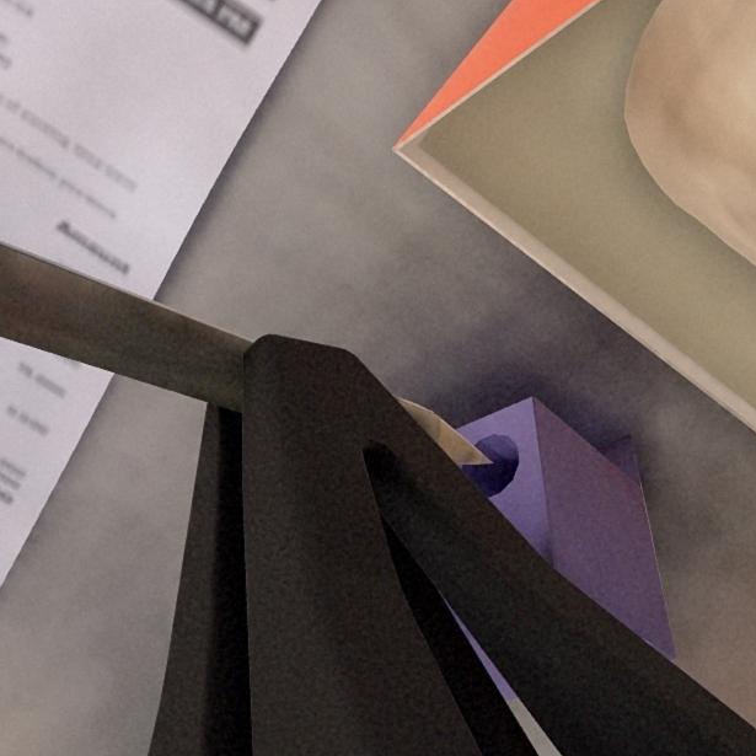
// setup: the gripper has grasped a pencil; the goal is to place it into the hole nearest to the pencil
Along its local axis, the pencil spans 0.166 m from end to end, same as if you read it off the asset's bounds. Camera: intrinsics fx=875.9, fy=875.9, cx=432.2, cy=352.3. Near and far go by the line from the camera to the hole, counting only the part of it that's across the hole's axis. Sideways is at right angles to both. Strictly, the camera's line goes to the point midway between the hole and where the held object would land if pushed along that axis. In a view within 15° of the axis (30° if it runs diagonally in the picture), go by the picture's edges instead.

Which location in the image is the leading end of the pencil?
(493,463)

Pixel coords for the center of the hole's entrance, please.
(489,465)

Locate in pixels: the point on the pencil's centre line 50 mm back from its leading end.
(197,358)

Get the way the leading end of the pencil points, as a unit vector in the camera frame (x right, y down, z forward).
[0.65, 0.30, 0.69]

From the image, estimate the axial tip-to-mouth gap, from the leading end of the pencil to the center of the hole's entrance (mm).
6.0 mm

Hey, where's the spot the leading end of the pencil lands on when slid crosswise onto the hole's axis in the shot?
(466,449)

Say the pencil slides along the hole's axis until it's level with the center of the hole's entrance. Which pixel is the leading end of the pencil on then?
(516,479)

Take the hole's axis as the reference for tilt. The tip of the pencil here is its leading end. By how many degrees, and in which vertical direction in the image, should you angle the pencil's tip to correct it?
10° down

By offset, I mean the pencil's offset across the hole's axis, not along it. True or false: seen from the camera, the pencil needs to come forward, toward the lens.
False
